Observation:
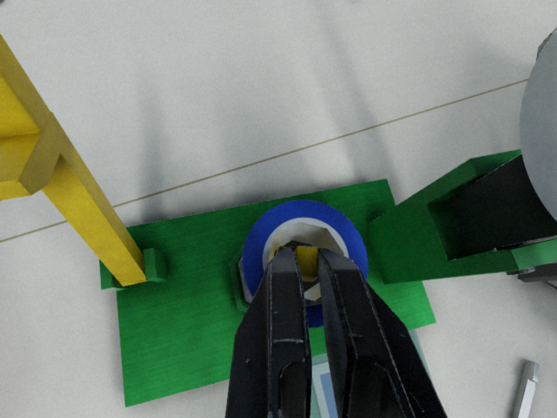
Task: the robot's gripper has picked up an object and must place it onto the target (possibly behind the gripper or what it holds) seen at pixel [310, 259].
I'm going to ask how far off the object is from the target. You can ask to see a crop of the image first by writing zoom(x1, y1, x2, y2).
zoom(260, 200, 360, 300)
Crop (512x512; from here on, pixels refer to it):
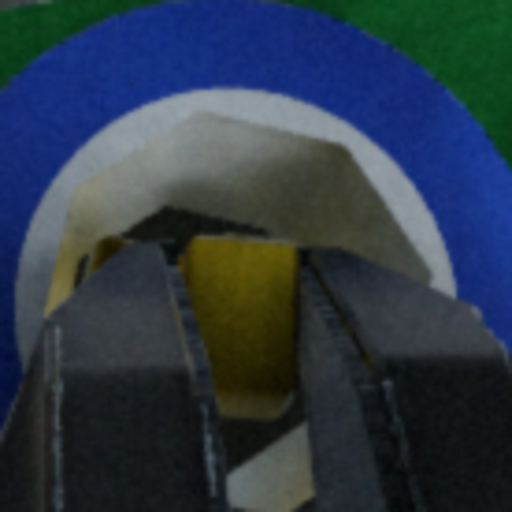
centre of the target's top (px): [259, 304]
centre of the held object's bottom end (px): [233, 342]
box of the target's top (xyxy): [200, 227, 316, 384]
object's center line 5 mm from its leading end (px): [238, 323]
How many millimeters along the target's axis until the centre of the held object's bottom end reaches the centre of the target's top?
Hard to tell when looking along the axis: roughly 5 to 18 mm. A side view would settle it.
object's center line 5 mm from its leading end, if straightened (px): [246, 335]
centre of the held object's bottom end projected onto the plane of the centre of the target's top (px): [213, 354]
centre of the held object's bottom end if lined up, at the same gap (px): [282, 289]
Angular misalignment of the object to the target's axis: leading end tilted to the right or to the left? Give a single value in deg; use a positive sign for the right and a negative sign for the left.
6
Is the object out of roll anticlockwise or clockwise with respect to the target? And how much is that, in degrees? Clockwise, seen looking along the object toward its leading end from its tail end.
2° anticlockwise
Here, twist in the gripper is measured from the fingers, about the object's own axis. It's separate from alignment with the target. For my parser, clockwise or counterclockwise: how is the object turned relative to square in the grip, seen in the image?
clockwise
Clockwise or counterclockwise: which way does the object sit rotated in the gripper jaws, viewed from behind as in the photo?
Clockwise
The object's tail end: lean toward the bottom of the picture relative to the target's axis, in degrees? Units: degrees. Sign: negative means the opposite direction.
-9
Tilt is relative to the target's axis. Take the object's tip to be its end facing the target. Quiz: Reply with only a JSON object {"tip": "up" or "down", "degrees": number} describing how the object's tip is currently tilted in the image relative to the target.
{"tip": "down", "degrees": 9}
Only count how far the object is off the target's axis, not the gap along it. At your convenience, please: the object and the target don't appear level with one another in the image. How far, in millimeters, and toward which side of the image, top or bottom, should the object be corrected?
Toward the top, 3.8 mm
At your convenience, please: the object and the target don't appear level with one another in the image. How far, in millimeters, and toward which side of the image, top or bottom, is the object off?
Toward the bottom, 3.8 mm
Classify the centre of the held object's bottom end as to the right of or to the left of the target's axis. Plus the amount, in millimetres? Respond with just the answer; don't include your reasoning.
3.7 mm left
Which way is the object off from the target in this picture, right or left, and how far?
Left, 3.7 mm
